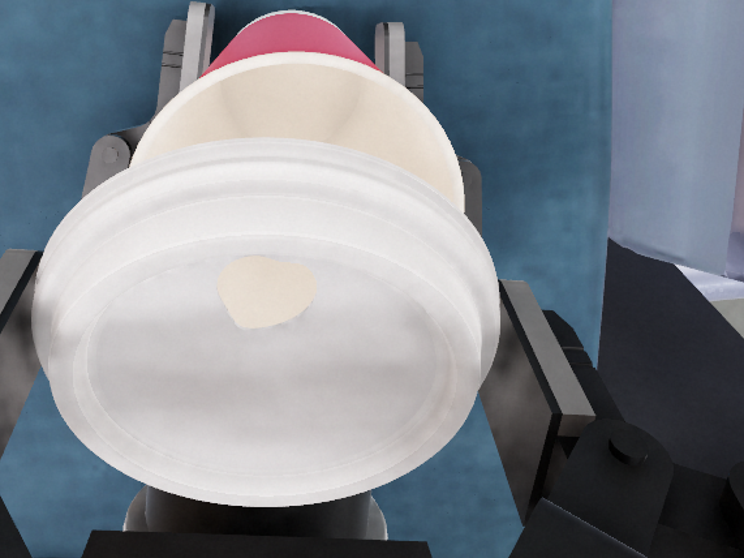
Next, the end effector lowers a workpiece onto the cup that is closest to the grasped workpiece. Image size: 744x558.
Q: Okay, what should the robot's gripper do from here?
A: Tilt the workpiece's tail end 15.1° towards the camera, pivoting on its leading end. Shift the workpiece 5.1 mm right. Then slide it straight on.
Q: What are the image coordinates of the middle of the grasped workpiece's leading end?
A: x=270, y=321
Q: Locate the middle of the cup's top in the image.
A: x=295, y=218
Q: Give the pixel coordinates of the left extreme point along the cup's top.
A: x=121, y=220
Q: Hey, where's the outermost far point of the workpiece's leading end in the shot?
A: x=272, y=453
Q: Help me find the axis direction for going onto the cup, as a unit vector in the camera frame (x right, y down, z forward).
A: [-0.05, -0.30, 0.95]
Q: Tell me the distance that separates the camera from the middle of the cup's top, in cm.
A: 17.7 cm
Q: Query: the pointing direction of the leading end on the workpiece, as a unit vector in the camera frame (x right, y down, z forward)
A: [-0.03, -0.54, 0.84]
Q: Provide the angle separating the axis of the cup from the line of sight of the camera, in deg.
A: 27.5
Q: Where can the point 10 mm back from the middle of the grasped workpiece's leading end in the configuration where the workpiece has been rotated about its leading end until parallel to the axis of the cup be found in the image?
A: x=269, y=356
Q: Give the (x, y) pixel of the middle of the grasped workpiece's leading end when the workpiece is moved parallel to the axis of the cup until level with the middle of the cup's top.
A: x=273, y=220
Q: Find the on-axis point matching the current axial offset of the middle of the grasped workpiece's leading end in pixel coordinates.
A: x=298, y=319
